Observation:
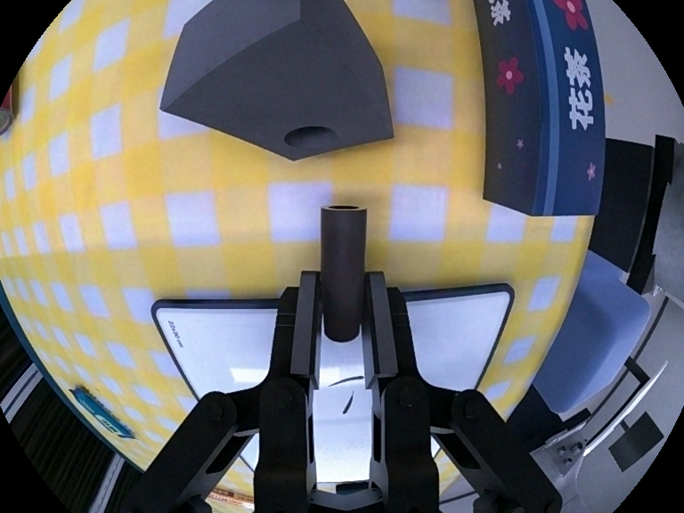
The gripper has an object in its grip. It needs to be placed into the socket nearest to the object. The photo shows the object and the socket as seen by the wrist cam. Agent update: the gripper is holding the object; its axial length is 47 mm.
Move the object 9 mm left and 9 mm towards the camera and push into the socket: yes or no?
No. Swing the object's back end 4 degrees right and 14 degrees towards the camera, pivoting on its leading end. Then make that move, and slide it straight in.
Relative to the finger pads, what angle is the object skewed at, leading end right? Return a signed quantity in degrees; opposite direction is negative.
0
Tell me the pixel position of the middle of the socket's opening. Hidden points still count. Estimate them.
(310, 138)
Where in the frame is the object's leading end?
(343, 206)
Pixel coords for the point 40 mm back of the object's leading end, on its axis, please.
(342, 316)
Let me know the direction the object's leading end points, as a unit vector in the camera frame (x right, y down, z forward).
[0.01, -0.96, -0.27]
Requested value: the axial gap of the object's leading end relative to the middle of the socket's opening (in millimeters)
21 mm
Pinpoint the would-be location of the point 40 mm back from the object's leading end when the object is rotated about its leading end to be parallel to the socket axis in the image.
(351, 327)
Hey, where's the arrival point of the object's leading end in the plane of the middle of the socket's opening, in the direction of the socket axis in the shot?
(339, 147)
